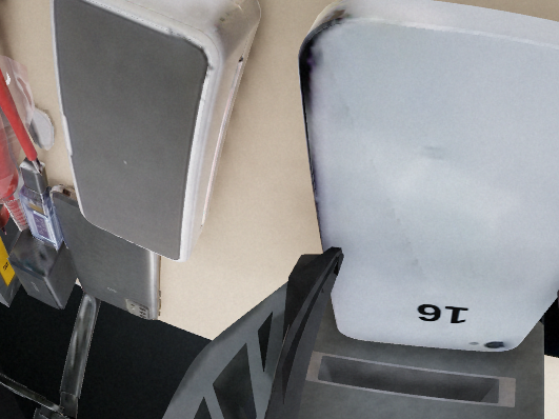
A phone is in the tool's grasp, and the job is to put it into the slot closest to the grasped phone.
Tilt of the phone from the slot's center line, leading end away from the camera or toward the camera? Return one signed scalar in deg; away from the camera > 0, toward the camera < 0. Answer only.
0

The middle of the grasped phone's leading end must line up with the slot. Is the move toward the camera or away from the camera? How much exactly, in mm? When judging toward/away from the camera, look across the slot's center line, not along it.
16.1 mm toward

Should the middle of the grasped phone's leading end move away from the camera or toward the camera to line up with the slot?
toward

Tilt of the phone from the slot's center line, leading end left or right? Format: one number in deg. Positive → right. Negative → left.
-1

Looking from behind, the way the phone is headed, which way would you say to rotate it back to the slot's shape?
Clockwise.
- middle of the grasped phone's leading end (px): (427, 336)
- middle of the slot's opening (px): (409, 381)
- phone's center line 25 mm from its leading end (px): (435, 305)
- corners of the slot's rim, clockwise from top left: (322, 355), (499, 378), (498, 403), (317, 379)
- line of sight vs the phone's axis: 22 deg
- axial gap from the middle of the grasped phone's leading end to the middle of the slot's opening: 2.4 mm
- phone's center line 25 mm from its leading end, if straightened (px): (434, 304)
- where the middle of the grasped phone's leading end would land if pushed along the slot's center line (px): (426, 338)
